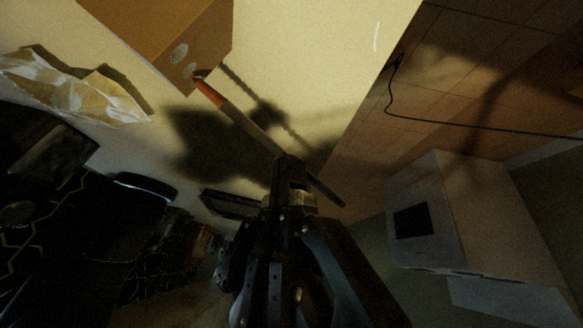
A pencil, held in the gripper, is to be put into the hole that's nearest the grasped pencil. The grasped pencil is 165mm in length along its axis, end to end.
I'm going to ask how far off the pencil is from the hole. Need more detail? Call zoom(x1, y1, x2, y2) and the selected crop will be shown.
zoom(150, 30, 250, 130)
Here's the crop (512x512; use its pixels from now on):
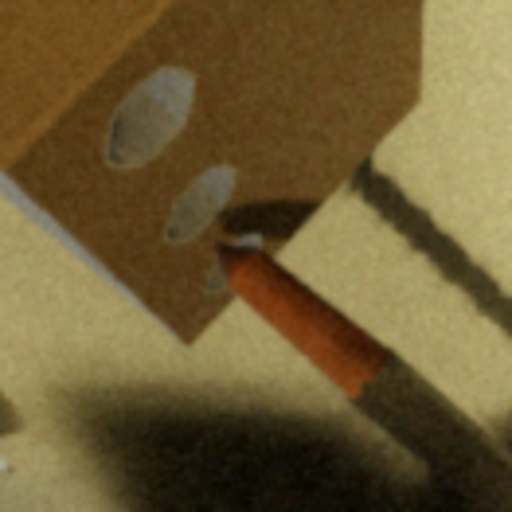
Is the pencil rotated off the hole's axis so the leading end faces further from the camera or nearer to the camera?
nearer
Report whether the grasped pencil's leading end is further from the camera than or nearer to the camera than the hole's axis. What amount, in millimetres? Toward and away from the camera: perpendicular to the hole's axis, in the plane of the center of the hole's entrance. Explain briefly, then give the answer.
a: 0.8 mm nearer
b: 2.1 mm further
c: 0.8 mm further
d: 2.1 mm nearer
Leading end at (214, 243), hole at (201, 205)
Gap along the axis ≈ 3.6 mm
Pushed straight in, it lands at (181, 214)
Its miss has a component of 8.4 px nearer to the camera
Scale that way ≈ 4.05 px/mm
Offset = 8.4 / 4.05 = 2.1 mm
=> d
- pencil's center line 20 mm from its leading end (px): (382, 385)
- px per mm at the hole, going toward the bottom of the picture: 9.8
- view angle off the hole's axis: 72°
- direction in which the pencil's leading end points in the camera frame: [-0.64, -0.54, -0.55]
